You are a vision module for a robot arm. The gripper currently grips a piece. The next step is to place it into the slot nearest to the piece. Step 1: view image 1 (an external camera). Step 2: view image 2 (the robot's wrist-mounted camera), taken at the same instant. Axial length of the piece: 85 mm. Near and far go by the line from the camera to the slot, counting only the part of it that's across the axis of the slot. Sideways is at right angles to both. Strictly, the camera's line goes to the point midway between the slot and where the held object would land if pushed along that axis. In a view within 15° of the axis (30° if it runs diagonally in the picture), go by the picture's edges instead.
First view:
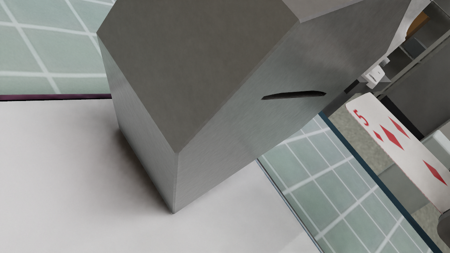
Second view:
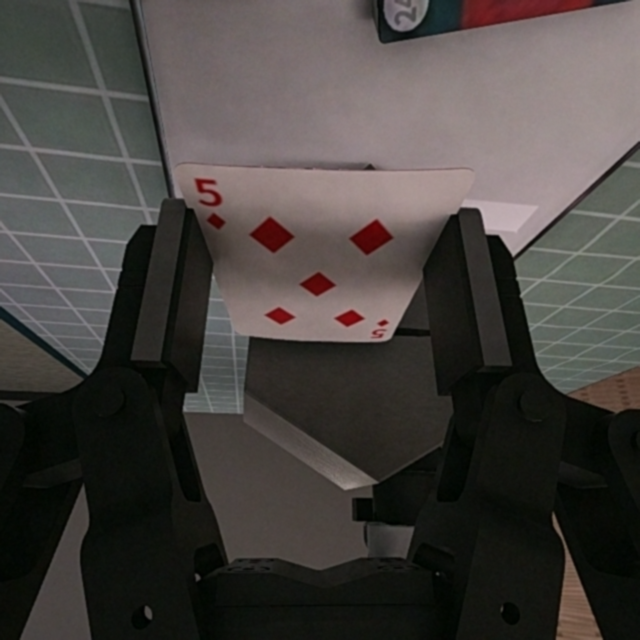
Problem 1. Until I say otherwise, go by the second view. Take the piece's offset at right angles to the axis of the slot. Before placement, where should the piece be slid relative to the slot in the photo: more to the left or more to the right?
It should be slid more to the right.

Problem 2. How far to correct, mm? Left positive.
-19 mm

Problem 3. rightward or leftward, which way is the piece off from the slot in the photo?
leftward

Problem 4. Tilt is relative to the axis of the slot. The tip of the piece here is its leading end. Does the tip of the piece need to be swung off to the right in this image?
No.

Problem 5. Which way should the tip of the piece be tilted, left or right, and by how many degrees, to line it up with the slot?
Left, 5 degrees

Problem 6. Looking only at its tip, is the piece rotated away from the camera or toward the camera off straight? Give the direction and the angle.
Away from the camera, 4°

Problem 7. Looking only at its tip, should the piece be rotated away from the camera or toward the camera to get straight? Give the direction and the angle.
Toward the camera, 4°

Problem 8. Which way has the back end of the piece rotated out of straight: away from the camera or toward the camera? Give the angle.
Toward the camera, 4°

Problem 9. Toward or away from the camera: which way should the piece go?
Away from the camera

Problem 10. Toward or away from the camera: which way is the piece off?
Toward the camera

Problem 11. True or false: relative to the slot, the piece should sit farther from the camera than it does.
True
